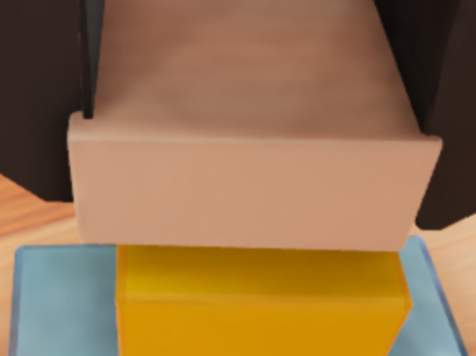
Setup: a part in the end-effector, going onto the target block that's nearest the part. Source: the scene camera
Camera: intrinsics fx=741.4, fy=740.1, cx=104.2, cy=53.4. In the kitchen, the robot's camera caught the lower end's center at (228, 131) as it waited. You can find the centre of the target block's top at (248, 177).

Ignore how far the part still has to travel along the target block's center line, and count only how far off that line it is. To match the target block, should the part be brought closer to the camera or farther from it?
Closer
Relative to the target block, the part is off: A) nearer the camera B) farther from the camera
B
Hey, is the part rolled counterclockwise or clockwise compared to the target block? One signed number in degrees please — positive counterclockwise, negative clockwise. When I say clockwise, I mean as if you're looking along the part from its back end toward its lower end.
-1
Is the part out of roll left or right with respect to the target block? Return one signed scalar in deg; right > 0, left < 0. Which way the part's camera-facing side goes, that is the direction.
-1
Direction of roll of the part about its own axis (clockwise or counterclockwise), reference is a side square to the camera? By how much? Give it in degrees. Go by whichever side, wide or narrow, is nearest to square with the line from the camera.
Counterclockwise, 8°
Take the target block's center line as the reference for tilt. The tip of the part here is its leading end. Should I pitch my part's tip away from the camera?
Yes.
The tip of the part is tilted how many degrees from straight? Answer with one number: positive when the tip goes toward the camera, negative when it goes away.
+2°
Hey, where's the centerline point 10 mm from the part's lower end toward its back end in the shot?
(235, 59)
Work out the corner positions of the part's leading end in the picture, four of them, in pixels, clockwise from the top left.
(99, 40), (344, 43), (405, 255), (77, 245)
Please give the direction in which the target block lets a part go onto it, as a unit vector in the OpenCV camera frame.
[0.04, 0.73, 0.68]
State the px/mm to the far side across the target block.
7.3
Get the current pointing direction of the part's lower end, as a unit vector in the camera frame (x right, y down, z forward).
[0.04, 0.76, 0.65]
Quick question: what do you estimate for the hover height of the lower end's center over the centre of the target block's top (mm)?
5.1 mm
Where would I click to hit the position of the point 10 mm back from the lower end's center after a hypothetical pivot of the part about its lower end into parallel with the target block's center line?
(236, 62)
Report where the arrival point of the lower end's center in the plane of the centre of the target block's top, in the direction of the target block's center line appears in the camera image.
(224, 161)
